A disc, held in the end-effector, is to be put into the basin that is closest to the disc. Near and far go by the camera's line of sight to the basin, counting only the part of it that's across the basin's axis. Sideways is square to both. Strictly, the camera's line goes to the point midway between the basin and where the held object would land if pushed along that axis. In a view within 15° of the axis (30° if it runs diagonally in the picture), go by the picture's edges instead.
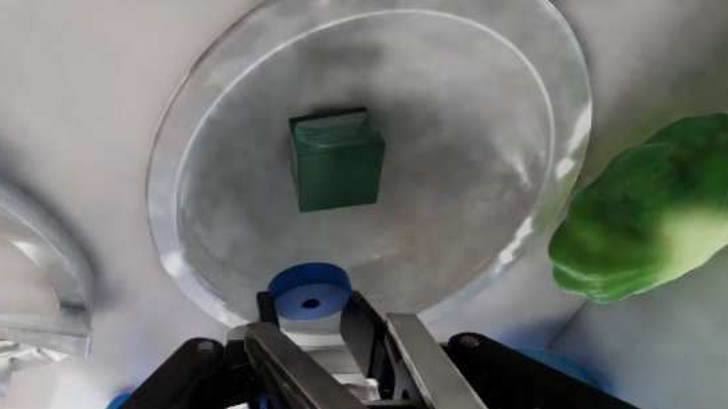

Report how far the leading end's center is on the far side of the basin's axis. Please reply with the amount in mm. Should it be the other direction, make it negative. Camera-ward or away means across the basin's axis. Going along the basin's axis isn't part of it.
17.5
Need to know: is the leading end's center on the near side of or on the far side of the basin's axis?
far side
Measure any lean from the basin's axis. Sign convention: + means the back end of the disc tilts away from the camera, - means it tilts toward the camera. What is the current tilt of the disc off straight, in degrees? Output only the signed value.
+13
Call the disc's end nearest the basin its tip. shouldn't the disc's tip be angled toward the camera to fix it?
no
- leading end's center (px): (307, 284)
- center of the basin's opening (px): (351, 227)
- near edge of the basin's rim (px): (314, 31)
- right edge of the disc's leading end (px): (348, 274)
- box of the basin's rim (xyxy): [177, 12, 553, 334]
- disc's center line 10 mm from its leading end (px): (310, 303)
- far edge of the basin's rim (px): (371, 328)
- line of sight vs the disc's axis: 59°
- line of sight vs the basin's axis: 40°
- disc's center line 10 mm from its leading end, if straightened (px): (310, 300)
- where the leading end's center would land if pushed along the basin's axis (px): (304, 271)
